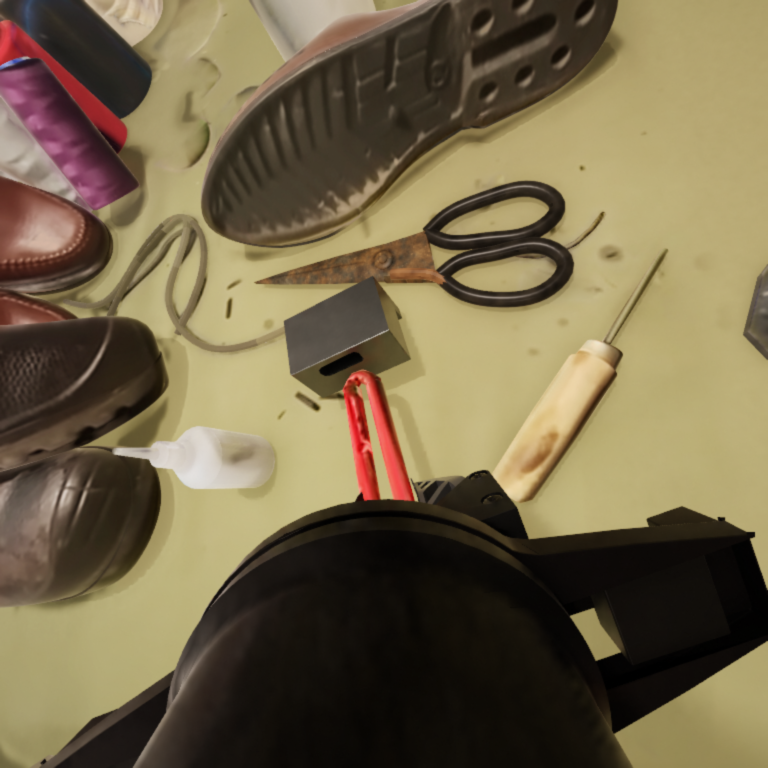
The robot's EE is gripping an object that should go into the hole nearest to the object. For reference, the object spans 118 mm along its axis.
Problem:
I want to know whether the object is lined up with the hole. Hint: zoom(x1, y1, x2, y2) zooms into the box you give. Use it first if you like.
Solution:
zoom(210, 310, 440, 540)
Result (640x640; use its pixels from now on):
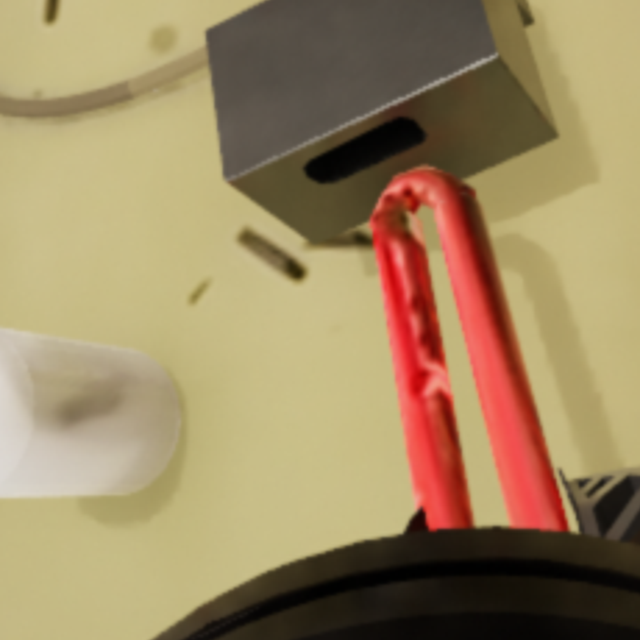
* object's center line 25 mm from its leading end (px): [436, 289]
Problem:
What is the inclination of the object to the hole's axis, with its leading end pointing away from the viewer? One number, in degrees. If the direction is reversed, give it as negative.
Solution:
-4
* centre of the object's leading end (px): [412, 171]
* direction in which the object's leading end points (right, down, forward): [-0.20, -0.87, 0.45]
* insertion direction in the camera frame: [-0.22, -0.83, 0.51]
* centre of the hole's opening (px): [362, 152]
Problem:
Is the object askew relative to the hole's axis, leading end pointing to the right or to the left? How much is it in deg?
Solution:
right, 1°
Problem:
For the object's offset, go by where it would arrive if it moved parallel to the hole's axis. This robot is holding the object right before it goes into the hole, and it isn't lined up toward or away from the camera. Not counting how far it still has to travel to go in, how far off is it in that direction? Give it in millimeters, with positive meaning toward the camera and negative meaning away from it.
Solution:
-5 mm
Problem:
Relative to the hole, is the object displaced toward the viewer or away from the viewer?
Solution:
Away from the viewer
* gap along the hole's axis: 3 mm
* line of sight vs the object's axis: 61°
